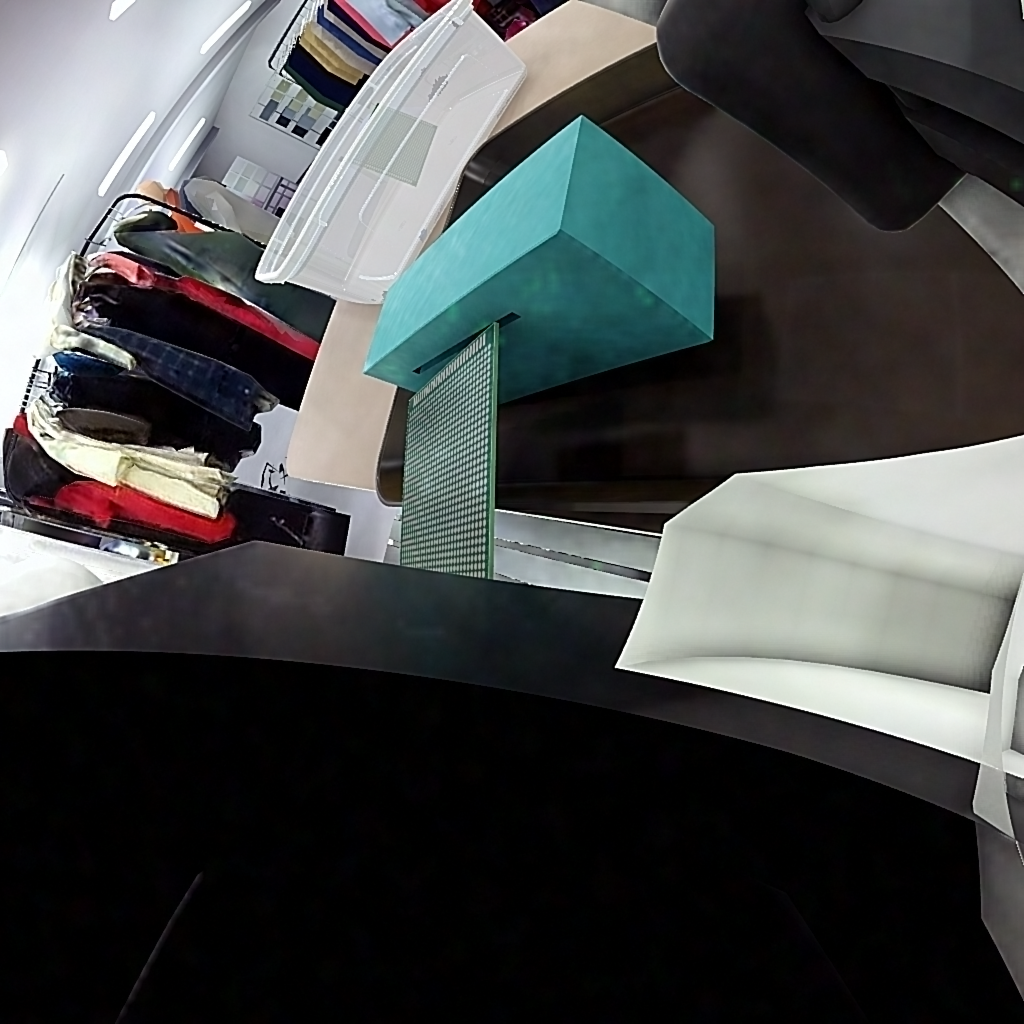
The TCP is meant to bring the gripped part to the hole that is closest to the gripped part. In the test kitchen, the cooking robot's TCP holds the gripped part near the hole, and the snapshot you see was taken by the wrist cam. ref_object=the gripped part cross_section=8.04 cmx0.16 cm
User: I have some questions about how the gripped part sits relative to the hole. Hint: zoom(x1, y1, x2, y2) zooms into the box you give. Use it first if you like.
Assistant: zoom(250, 230, 670, 650)
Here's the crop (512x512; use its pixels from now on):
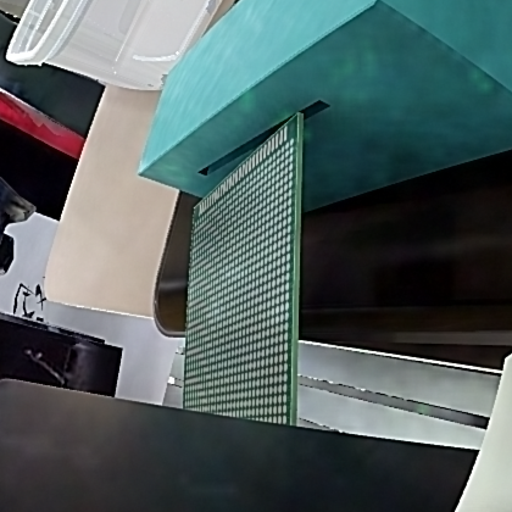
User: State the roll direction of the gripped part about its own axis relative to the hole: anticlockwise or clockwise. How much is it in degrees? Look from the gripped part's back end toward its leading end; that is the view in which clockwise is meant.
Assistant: anticlockwise, 4°
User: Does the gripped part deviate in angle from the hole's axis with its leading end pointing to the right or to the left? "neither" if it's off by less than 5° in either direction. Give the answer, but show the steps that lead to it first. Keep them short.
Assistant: Leading end at [239, 167]
50 mm back along its center line: [231, 317]
If it were straight, that would be at [205, 316]
The difference has a component of 25.8 px to the right
At about 3.28 px/mm, that's 25.8 / 3.28 = 7.9 mm
Its back end leans asin(7.9 / 50) = 9° that way, so its leading end points to the left
Answer: left
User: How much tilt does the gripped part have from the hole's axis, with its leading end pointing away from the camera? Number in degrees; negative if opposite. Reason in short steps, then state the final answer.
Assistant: If it were straight, the gripped part would be seen about 68° from end-on
It's seen about 64° from end-on
Its back end leans 68 - 64 = 4° nearer to the camera, so its leading end points further from the camera
Answer: 4
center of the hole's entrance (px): [252, 143]
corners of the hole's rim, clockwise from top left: [197, 172], [319, 100], [330, 105], [206, 175]
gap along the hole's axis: 9.0 mm
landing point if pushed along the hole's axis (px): [245, 143]
